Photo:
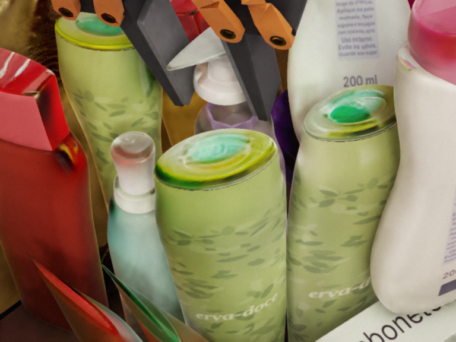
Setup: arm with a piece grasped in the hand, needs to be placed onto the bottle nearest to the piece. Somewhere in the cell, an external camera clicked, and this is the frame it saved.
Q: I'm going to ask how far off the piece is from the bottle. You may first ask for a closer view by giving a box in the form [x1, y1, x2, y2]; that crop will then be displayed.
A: [160, 30, 310, 180]
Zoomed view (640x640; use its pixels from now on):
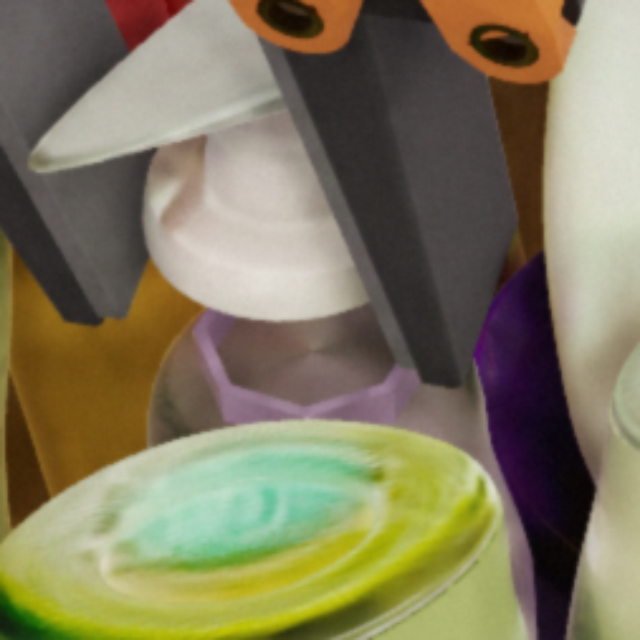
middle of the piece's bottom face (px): (290, 226)
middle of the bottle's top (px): (312, 329)
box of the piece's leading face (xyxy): [145, 130, 436, 327]
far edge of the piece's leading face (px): (279, 131)
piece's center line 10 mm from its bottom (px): (283, 154)
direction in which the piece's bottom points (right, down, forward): [0.07, 0.67, 0.74]
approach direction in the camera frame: [0.09, 0.64, 0.76]
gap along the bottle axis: 17 mm
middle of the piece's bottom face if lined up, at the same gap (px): (299, 217)
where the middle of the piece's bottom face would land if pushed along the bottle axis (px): (303, 338)
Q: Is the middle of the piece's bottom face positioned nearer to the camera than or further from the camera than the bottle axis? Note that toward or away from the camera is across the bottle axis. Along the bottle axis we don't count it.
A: nearer
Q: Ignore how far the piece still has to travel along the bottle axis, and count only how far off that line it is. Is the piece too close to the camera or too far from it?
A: Too close
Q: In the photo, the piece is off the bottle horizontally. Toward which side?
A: The left side
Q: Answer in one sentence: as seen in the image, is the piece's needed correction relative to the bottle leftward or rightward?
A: Its needed correction is rightward.
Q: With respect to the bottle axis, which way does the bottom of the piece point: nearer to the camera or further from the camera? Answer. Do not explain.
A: nearer
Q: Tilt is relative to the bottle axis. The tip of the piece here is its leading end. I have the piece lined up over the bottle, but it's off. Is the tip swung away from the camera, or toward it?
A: Toward the camera.
